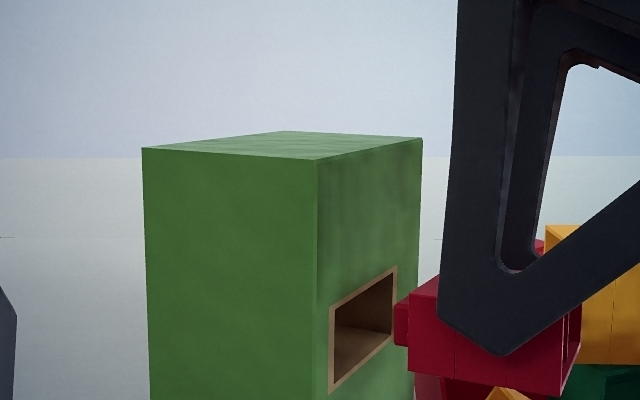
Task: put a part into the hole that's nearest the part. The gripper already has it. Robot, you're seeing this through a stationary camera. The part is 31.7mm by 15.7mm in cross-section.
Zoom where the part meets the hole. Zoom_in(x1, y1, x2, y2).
zoom_in(300, 60, 640, 400)
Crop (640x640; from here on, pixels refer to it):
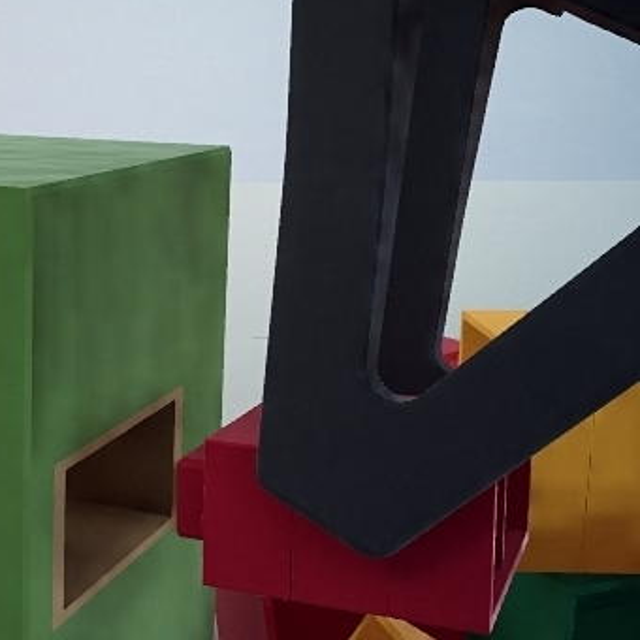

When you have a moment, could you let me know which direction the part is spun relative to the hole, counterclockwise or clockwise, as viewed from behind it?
Clockwise
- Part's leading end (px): (212, 470)
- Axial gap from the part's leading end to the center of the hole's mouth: 11.4 mm
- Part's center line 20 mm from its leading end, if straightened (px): (385, 500)

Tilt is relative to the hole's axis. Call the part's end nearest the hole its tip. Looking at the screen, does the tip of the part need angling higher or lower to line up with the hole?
Higher

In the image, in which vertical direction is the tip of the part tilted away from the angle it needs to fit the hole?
Down
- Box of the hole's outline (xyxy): [63, 398, 175, 611]

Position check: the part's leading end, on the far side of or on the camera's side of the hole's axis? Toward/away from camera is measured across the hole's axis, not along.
Camera's side
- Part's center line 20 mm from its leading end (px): (386, 493)
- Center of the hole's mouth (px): (124, 496)
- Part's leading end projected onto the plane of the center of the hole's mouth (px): (123, 455)
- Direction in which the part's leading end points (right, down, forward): [-0.89, -0.05, 0.45]

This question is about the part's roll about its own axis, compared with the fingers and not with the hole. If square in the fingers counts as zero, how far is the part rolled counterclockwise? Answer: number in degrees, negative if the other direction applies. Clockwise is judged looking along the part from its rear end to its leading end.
6.7
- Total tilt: 2.2°
